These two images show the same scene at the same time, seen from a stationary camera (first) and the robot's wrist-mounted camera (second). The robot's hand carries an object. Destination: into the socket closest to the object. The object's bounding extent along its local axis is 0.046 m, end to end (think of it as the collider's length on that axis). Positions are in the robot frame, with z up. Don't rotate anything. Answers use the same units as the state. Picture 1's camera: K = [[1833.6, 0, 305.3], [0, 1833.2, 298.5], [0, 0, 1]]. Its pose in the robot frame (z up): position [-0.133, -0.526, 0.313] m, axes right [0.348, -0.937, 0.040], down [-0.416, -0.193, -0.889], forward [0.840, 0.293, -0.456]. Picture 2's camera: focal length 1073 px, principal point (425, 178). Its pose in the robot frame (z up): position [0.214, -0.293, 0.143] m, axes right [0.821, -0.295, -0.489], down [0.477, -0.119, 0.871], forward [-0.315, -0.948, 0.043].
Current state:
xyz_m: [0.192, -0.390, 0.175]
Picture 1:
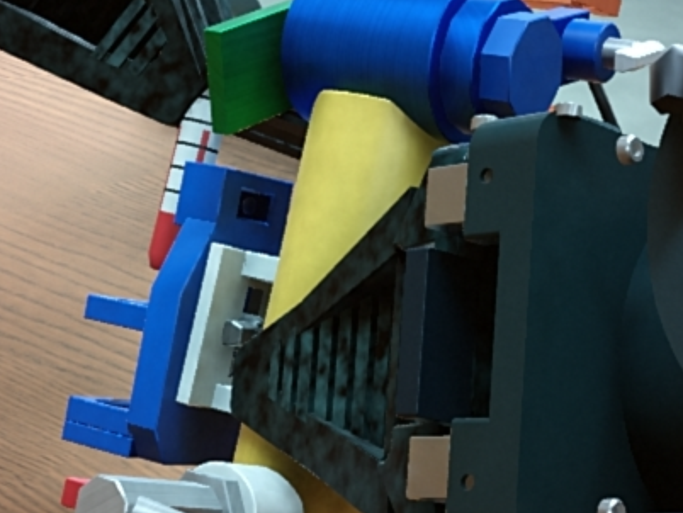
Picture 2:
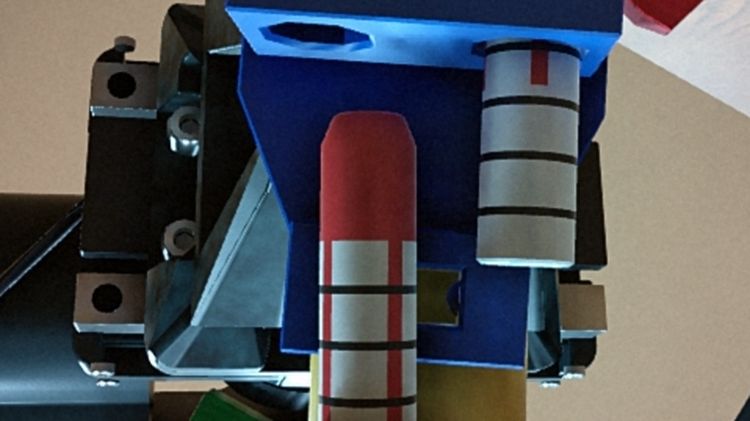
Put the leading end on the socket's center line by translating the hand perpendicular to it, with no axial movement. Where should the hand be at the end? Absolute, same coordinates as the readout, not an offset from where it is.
[0.188, -0.388, 0.177]
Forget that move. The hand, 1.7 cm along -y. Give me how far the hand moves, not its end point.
[0.000, -0.017, 0.000]
